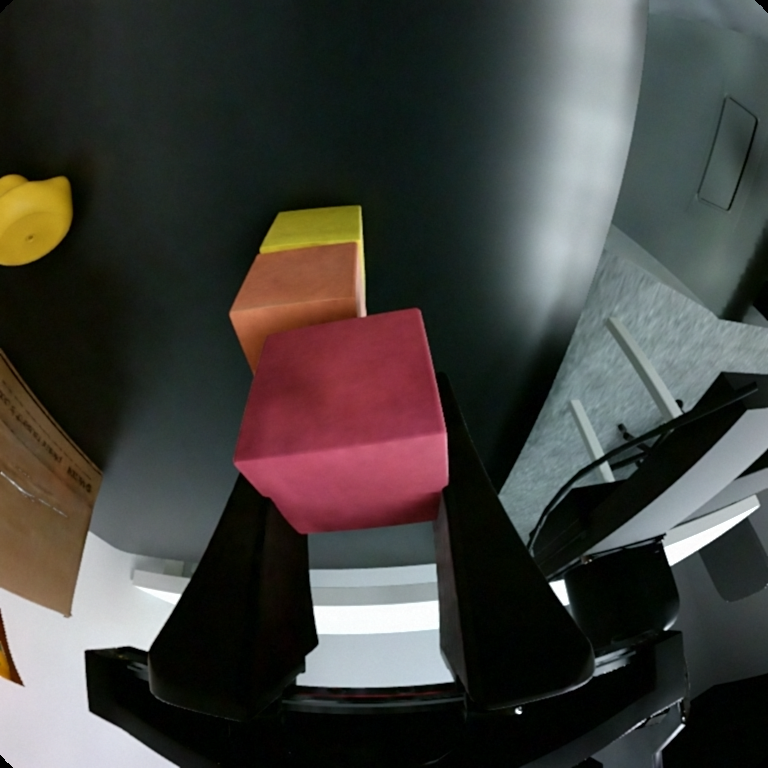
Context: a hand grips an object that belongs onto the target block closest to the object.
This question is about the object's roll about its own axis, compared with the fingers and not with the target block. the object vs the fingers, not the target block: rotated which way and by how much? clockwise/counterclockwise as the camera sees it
counterclockwise, 6°
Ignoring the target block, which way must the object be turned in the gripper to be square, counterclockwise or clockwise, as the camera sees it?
It must be turned clockwise in the gripper.
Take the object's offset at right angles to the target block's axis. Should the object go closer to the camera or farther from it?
Farther
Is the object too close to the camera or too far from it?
Too close
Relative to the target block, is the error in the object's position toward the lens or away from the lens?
Toward the lens
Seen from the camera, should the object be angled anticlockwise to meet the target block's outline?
No
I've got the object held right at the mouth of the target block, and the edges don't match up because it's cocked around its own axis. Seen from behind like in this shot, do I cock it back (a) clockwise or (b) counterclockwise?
a
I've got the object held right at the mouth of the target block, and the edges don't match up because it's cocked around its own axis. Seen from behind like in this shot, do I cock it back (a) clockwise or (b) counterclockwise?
a
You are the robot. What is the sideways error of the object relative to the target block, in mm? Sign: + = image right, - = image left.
+15 mm
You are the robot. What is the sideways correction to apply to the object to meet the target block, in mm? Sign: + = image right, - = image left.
-15 mm
